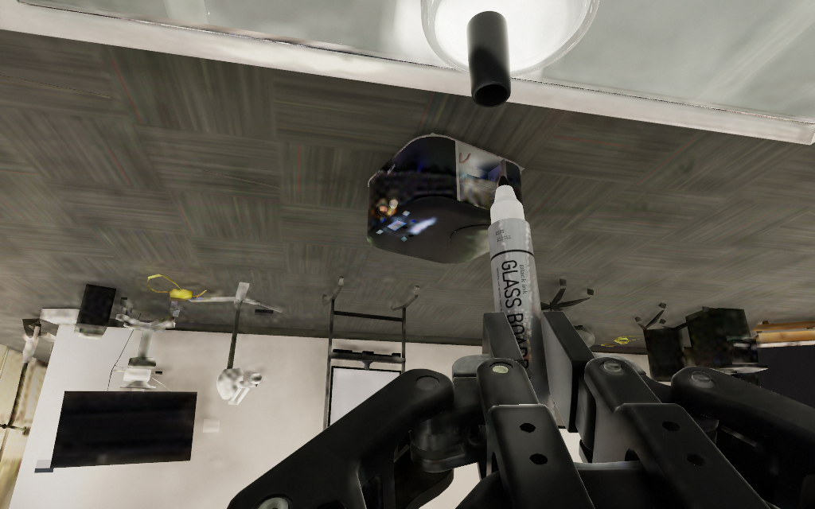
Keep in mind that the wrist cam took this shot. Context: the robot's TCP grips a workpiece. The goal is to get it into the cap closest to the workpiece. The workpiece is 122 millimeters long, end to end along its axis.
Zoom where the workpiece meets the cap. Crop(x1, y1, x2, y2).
crop(400, 0, 610, 210)
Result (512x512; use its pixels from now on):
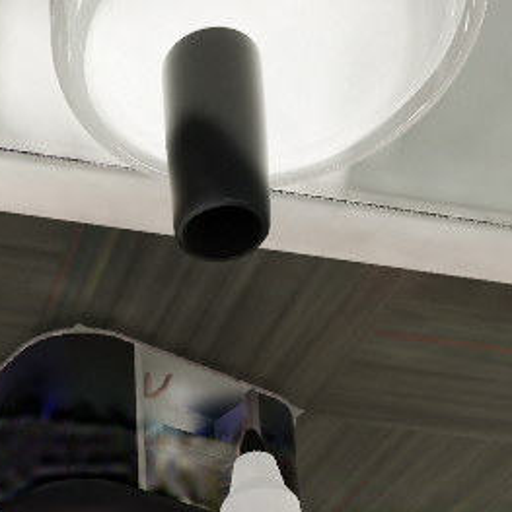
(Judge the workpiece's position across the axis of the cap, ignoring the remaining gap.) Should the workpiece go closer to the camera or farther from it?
Closer
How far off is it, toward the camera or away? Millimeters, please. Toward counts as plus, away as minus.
-7.4 mm
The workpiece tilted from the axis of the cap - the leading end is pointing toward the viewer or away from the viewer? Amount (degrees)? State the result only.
Away, 5°
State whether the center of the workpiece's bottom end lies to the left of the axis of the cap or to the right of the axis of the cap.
Right
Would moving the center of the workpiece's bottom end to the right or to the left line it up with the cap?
Left
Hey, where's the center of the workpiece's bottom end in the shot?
(250, 430)
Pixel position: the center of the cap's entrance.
(222, 232)
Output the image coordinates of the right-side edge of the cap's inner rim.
(263, 227)
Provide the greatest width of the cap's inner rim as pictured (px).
81 px
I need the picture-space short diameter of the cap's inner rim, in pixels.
52 px
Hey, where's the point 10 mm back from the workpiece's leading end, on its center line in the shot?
(256, 481)
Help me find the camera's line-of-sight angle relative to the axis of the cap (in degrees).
51°
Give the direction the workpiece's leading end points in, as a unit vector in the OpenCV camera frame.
[-0.01, -0.89, 0.46]
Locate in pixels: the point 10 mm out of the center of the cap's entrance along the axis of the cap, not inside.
(225, 281)
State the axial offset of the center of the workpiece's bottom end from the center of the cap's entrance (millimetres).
34.6 mm
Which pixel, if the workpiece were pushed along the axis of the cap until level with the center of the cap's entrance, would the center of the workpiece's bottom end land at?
(237, 258)
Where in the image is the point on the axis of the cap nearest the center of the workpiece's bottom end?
(234, 408)
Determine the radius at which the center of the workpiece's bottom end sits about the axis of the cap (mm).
7.7 mm
